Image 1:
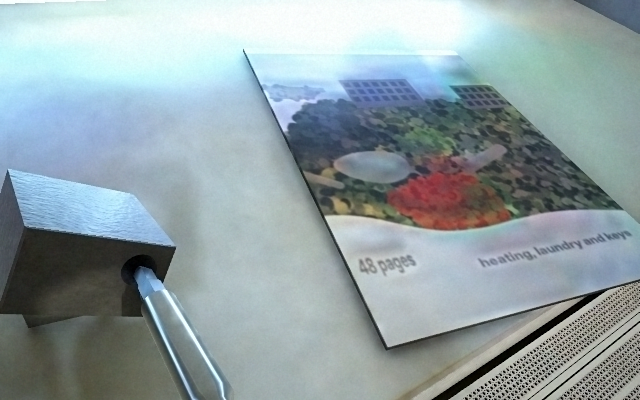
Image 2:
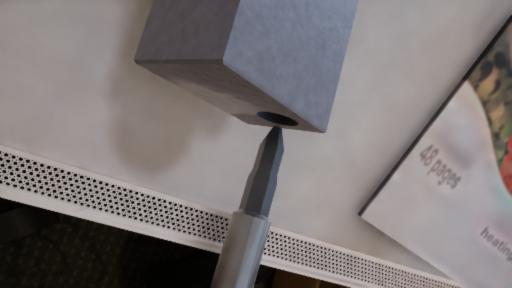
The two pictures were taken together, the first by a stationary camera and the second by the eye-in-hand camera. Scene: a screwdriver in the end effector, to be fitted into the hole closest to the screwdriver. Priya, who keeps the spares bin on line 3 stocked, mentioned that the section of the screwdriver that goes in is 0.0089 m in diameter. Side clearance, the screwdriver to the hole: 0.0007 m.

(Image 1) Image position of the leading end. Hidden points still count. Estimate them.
(139, 269)
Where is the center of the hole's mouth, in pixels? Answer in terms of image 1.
(139, 270)
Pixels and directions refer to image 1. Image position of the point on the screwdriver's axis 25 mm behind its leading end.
(162, 312)
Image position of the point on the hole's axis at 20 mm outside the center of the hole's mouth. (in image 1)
(162, 306)
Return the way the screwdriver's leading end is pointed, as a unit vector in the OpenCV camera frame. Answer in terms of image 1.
[-0.54, -0.31, 0.78]
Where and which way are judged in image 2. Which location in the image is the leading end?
(277, 127)
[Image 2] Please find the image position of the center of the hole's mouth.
(277, 118)
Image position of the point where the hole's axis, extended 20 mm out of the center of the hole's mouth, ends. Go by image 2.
(255, 200)
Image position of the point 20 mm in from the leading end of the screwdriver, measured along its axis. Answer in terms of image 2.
(253, 210)
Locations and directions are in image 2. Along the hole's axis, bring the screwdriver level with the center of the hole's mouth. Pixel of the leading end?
(280, 117)
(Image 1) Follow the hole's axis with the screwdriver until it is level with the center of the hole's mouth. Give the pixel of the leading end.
(137, 265)
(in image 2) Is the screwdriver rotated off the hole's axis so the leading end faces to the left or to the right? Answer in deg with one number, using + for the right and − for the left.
1
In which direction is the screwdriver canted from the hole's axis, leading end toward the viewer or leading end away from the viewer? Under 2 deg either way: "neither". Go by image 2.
Away
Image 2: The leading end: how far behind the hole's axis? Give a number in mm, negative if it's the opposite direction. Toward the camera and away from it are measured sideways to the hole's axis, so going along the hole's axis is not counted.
-1.9
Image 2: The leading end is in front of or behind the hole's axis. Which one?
In front
